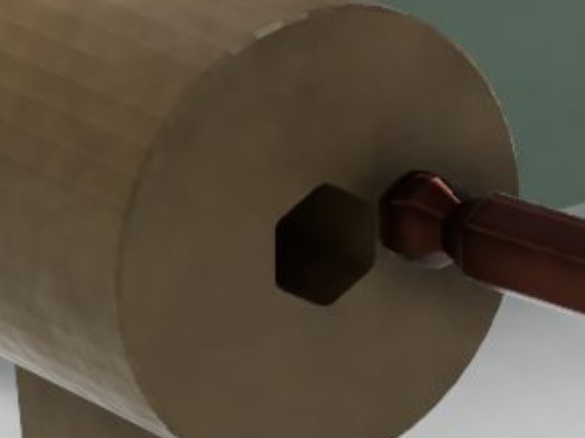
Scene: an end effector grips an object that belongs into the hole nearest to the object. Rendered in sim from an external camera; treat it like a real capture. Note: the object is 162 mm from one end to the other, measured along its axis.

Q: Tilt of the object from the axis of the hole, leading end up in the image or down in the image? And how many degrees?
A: Down, 4°

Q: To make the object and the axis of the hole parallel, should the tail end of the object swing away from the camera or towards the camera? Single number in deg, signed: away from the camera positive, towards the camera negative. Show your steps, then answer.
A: Leading end at [394, 209]
20 mm back along its center line: [554, 259]
If it were straight, that would be at [530, 267]
The difference has a component of 19.3 px away from the camera
At about 9.08 px/mm, that's 19.3 / 9.08 = 2.1 mm
Its tail end leans asin(2.1 / 20) = 6° that way, so its leading end points towards the camera
Final answer: -6

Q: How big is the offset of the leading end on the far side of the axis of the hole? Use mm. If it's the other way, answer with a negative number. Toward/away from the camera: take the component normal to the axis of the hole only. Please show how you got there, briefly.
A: Leading end at [394, 209], hole at [325, 244]
Gap along the axis ≈ 2.5 mm
Pushed straight in, it lands at [378, 202]
Its miss has a component of 31.2 px away from the camera
Scale that way ≈ 9.03 px/mm
Offset = 31.2 / 9.03 = 3.5 mm
Final answer: 3.5
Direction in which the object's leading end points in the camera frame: [-0.67, -0.21, 0.71]
